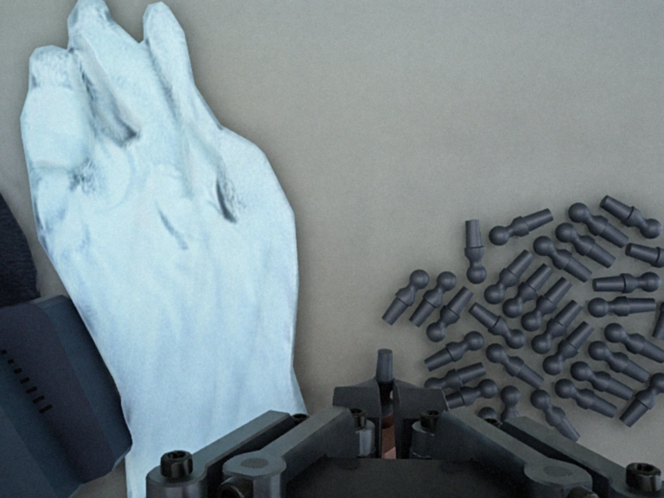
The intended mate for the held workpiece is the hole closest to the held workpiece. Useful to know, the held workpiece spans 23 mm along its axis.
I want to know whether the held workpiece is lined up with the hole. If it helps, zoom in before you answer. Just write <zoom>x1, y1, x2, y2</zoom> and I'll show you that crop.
<zoom>300, 310, 440, 450</zoom>
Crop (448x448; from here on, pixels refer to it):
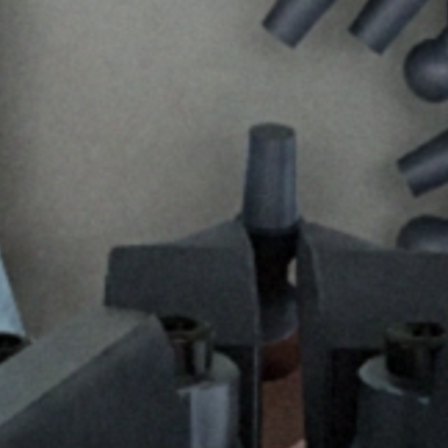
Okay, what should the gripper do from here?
Tilt the held workpiece's back end 14 degrees nearer to the camera, pivoting on its leading end. Shift the held workpiece 1.9 mm nearer to the camera. Then push it straight in.
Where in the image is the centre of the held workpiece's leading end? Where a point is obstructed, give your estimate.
(266, 340)
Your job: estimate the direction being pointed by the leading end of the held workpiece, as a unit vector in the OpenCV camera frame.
[-0.01, 0.97, 0.23]
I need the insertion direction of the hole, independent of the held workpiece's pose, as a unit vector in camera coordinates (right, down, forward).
[0.00, 0.89, 0.46]
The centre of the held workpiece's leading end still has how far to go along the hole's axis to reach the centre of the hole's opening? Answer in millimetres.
0.3 mm
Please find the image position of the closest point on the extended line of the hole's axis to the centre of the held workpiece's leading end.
(261, 352)
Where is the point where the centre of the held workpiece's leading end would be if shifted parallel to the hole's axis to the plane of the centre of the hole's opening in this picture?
(266, 342)
